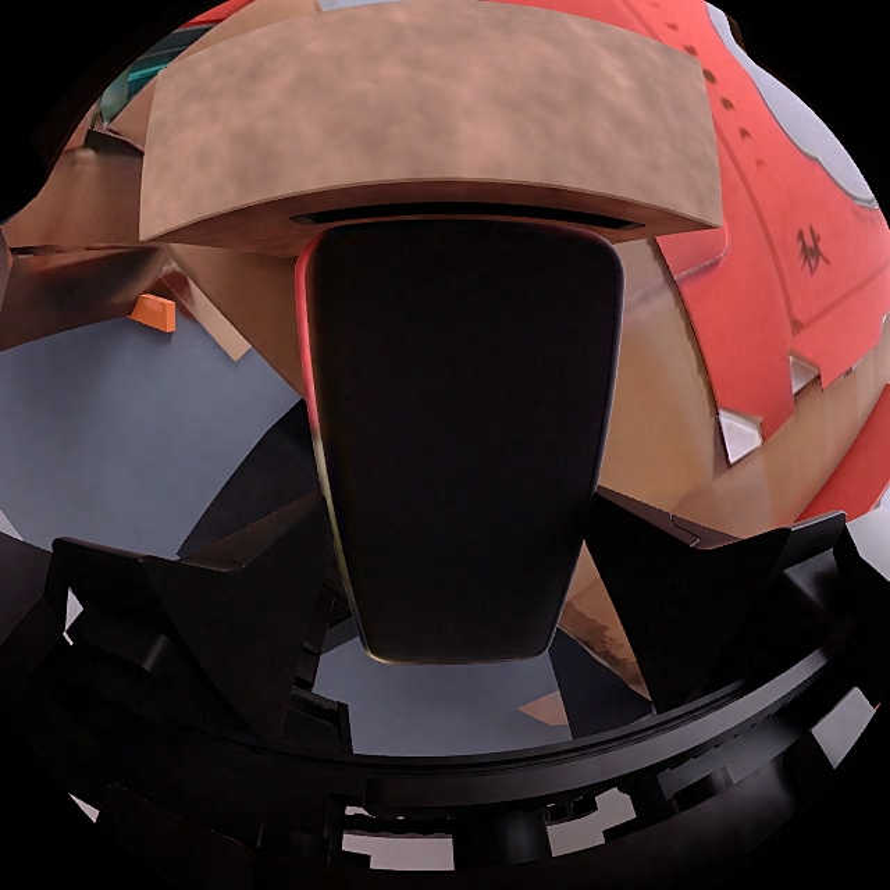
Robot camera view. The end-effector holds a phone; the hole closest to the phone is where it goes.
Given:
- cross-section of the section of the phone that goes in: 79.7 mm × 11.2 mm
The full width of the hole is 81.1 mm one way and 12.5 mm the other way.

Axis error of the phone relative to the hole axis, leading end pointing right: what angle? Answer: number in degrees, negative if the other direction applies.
0

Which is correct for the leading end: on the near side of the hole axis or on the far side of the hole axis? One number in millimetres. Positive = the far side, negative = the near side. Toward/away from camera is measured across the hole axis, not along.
-4

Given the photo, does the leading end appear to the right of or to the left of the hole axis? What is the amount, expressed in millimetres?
Left, 3 mm

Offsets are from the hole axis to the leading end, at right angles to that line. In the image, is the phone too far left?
Yes

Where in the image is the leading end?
(462, 220)

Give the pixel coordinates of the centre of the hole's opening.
(474, 208)

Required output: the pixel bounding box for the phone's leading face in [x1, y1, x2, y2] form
[314, 226, 606, 235]

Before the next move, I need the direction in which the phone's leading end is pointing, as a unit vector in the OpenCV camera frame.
[-0.01, -0.91, -0.42]

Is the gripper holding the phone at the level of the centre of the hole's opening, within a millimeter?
No

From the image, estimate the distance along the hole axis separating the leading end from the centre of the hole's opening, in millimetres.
4 mm

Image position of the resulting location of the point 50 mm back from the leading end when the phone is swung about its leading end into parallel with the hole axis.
(463, 420)

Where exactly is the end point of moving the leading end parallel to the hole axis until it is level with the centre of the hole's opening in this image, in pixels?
(462, 205)

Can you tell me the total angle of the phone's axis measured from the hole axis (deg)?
1°
